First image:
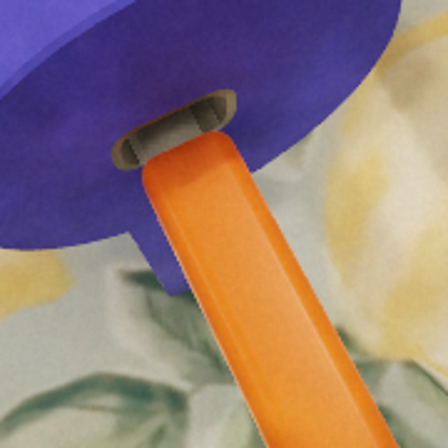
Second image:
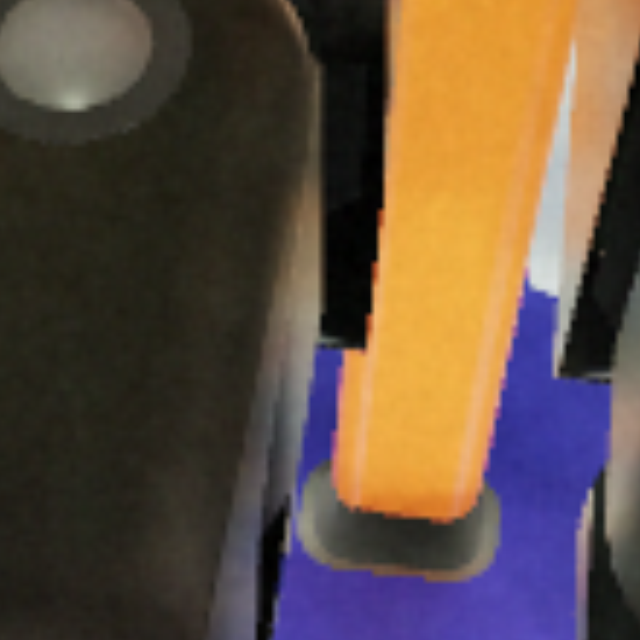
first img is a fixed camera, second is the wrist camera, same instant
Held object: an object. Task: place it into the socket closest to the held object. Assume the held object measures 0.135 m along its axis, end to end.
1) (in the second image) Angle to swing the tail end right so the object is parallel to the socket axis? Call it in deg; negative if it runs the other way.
-1
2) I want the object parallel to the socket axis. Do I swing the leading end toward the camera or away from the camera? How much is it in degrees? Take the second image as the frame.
Toward, 5°
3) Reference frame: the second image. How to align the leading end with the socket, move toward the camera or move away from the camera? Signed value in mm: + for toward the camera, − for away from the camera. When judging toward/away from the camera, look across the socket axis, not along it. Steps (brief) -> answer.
The second image: leading end at (405, 487), socket at (399, 517)
The first image: leading end at (180, 151), socket at (174, 131)
Let g be the gap along the axis, d the offset away from the second image's camera, and s the offset to the right in the second image
s ≈ 0.1 mm
In the second image it looks 2.3 mm out along the axis: 0.57 g + 0.82 d = 2.3
In the first image it looks 2.2 mm out along the axis: 0.92 g + 0.4 d - 0.06 s = 2.2
Solving: g = 1.7 mm, d = 1.6 mm
=> 1.6
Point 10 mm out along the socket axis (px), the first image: (212, 207)
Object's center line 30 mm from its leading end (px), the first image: (302, 390)
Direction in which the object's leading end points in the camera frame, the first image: [-0.36, -0.86, 0.37]
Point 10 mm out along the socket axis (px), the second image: (409, 438)
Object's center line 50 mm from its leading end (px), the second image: (475, 20)
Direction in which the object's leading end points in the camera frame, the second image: [-0.08, 0.57, 0.82]
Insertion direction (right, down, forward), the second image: [-0.08, 0.64, 0.77]
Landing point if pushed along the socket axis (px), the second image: (403, 501)
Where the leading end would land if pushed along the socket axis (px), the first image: (173, 137)
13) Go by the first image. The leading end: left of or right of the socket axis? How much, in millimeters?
Left, 0.3 mm
